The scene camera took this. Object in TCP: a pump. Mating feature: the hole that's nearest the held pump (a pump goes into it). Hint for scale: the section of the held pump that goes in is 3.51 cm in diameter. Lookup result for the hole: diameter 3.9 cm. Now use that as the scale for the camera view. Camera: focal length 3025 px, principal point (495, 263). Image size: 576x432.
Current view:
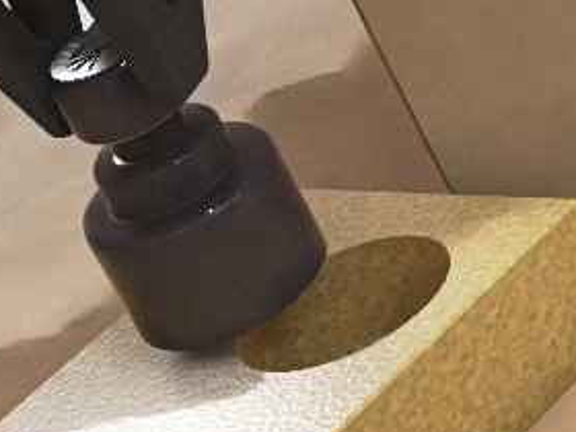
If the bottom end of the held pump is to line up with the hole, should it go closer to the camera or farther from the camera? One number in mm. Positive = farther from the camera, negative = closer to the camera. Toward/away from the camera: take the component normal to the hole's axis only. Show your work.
Leading end at (231, 284), hole at (342, 302)
Gap along the axis ≈ 6.4 mm
Pushed straight in, it lands at (247, 314)
Its miss has a component of 32.0 px farther from the camera
Scale that way ≈ 2.48 px/mm
Offset = 32.0 / 2.48 = 12.9 mm
So: -12.9

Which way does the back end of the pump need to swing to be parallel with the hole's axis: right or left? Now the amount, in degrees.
1° right

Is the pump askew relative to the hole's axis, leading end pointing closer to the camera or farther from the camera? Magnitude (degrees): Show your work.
Leading end at (231, 284)
30 mm back along its center line: (153, 142)
If it were straight, that would be at (155, 135)
The difference has a component of 4.6 px closer to the camera
At about 2.14 px/mm, that's 4.6 / 2.14 = 2.1 mm
Its back end leans asin(2.1 / 30) = 4° that way, so its leading end points farther from the camera
So: 4° farther
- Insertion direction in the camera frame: [0.38, 0.82, 0.43]
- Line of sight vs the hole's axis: 65°
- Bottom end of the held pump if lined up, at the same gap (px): (326, 271)
